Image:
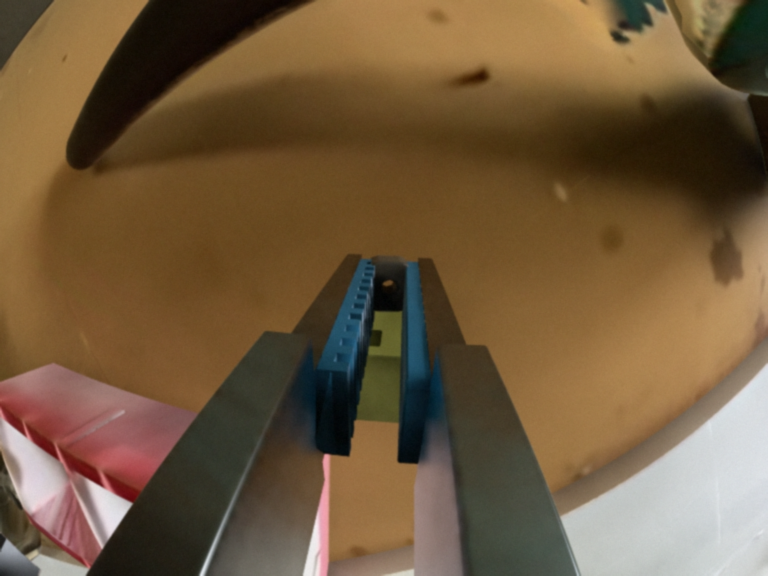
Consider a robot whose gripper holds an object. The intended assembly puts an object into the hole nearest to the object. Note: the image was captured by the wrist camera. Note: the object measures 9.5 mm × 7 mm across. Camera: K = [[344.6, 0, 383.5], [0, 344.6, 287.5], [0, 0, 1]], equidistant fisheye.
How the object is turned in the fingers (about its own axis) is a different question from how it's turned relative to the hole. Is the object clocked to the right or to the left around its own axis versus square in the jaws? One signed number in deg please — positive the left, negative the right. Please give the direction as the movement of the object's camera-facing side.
-8

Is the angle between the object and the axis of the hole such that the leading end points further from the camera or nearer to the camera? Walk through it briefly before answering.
If it were straight, the object would be seen about 59° from end-on
It's seen about 68° from end-on
Its tail end leans 68 - 59 = 9° further from the camera, so its leading end points nearer to the camera
Final answer: Nearer

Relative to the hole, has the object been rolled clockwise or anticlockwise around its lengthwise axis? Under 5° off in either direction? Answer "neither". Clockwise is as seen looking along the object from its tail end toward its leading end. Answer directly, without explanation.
Anticlockwise

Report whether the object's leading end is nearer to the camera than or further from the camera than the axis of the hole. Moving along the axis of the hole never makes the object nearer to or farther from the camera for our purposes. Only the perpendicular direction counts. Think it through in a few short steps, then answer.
Leading end at (386, 306), hole at (363, 337)
Gap along the axis ≈ 14.0 mm
Pushed straight in, it lands at (385, 350)
Its miss has a component of 13.3 px nearer to the camera
Scale that way ≈ 2.16 px/mm
Offset = 13.3 / 2.16 = 6.2 mm
Final answer: Nearer

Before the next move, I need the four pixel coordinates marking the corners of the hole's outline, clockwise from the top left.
(347, 327), (382, 330), (380, 346), (342, 344)

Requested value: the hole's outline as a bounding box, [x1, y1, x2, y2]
[342, 327, 382, 346]

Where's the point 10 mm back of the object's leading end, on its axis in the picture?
(388, 268)

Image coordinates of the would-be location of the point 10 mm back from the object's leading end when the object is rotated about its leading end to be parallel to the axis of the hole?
(388, 270)
